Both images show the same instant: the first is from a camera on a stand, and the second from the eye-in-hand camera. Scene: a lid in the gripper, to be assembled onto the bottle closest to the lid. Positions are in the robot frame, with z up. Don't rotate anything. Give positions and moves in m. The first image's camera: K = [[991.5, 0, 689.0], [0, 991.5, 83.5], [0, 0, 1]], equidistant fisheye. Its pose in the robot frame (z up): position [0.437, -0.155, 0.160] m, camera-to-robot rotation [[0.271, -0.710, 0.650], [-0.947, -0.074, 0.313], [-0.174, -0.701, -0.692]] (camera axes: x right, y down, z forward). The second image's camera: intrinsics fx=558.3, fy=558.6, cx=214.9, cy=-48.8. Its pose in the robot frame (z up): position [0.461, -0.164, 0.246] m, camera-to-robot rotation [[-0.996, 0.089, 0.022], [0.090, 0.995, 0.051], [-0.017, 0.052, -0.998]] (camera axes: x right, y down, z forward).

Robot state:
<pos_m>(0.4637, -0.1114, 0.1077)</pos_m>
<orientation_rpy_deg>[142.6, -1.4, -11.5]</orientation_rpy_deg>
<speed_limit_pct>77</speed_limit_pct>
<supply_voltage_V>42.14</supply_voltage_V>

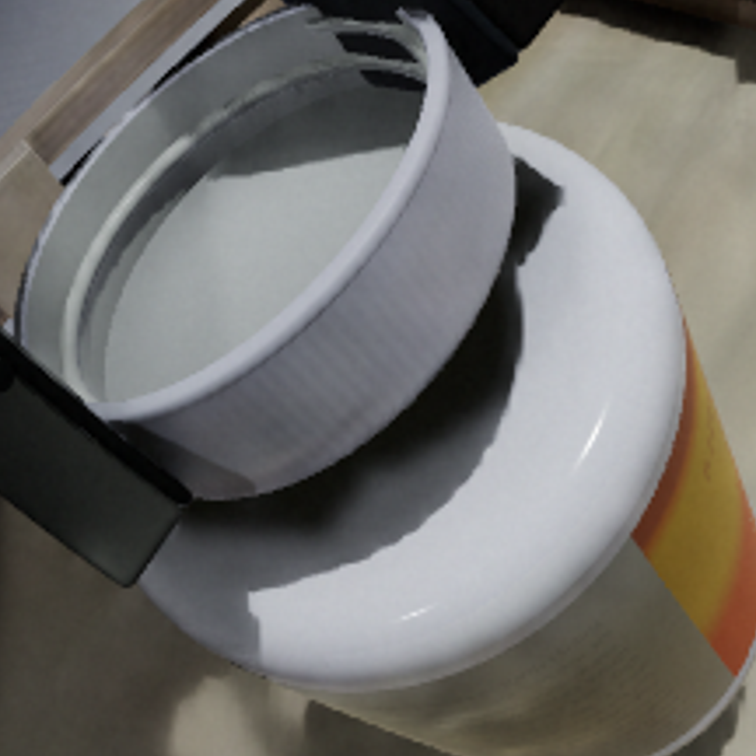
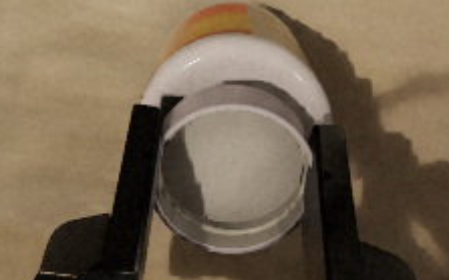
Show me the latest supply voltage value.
42.14 V
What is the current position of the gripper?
(0.4637, -0.1114, 0.1077)
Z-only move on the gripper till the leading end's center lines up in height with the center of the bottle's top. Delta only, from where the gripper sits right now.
(0.0000, 0.0000, -0.0077)
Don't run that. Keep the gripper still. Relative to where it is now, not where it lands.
(0.0000, 0.0000, 0.0000)
